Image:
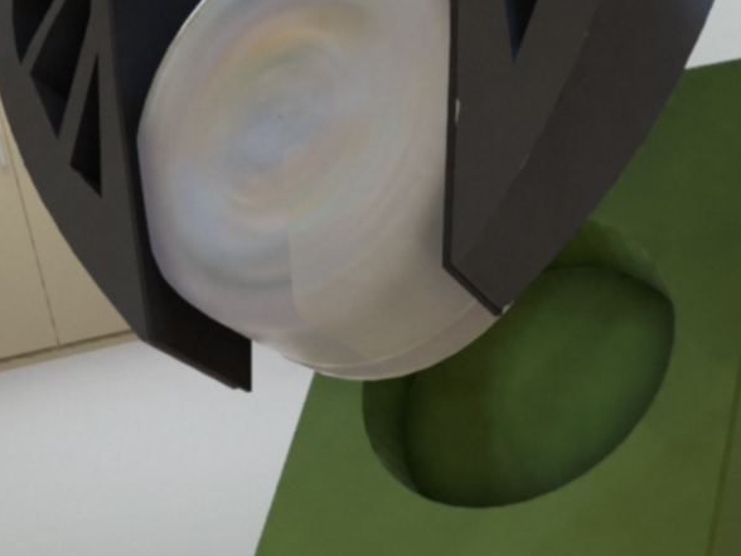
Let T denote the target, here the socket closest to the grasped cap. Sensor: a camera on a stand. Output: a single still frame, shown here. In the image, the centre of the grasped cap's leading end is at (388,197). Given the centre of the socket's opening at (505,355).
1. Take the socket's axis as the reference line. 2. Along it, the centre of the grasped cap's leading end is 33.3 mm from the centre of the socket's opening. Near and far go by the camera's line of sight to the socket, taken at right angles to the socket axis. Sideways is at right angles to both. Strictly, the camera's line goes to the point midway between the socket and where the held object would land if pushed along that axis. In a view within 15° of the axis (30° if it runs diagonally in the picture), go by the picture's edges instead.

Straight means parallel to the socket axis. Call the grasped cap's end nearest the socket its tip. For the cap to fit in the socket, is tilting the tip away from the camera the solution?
No
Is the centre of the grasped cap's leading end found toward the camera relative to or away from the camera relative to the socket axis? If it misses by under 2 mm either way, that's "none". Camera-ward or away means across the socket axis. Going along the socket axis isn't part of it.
none
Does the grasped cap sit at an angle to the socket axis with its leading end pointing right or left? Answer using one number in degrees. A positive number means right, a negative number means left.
9
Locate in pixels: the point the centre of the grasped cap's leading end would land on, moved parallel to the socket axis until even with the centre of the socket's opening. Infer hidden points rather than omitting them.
(508,350)
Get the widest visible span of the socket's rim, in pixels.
340 px
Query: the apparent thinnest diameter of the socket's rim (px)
257 px
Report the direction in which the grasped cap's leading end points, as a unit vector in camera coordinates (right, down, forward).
[0.53, 0.14, 0.84]
